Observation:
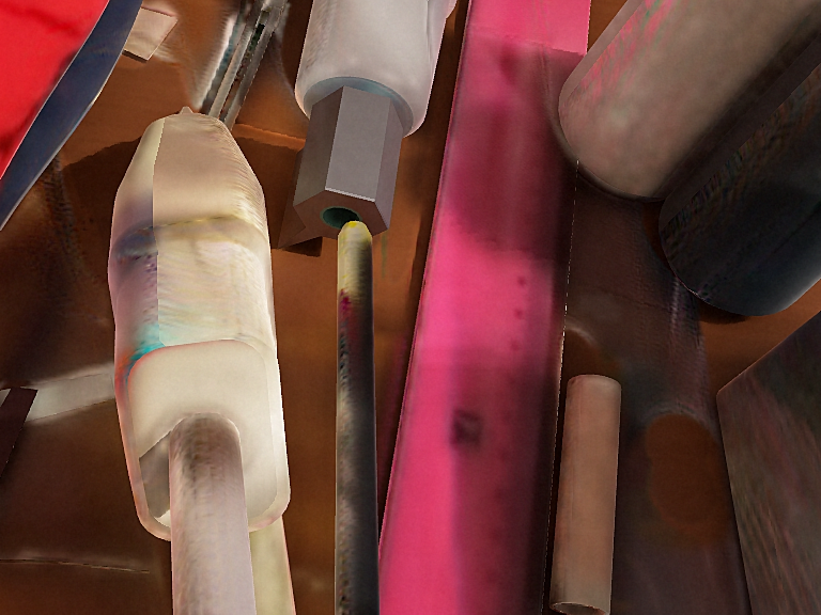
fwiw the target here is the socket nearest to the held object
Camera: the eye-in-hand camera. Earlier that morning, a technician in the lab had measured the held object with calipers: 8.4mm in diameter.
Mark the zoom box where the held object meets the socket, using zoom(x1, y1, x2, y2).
zoom(250, 120, 470, 340)
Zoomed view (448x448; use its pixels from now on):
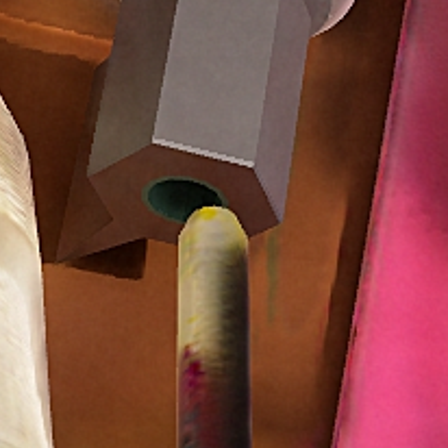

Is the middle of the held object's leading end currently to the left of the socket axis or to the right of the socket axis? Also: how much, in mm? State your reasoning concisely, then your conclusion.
Leading end at (213, 222), socket at (184, 200)
Gap along the axis ≈ 8.0 mm
Pushed straight in, it lands at (221, 168)
Its miss has a component of 31.1 px to the right
Scale that way ≈ 8.12 px/mm
Offset = 31.1 / 8.12 = 3.8 mm
So: 3.8 mm right

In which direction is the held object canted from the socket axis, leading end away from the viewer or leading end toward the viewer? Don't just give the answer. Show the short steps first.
If it were straight, the held object would be seen about 58° from end-on
It's seen about 49° from end-on
Its tail end leans 58 - 49 = 9° toward the viewer, so its leading end points away from the viewer
So: away

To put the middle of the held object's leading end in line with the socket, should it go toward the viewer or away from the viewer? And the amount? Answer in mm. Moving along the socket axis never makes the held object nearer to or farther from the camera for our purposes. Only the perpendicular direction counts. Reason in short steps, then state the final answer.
Leading end at (213, 222), socket at (184, 200)
Gap along the axis ≈ 8.0 mm
Pushed straight in, it lands at (221, 168)
Its miss has a component of 38.6 px toward the viewer
Scale that way ≈ 4.47 px/mm
Offset = 38.6 / 4.47 = 8.6 mm
So: 8.6 mm away

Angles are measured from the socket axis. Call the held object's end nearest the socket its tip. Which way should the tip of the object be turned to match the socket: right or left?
Right
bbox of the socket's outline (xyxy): [147, 179, 222, 221]
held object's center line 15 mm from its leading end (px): (213, 320)
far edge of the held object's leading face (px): (210, 242)
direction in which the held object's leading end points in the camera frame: [-0.04, -0.80, 0.60]
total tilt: 12 degrees
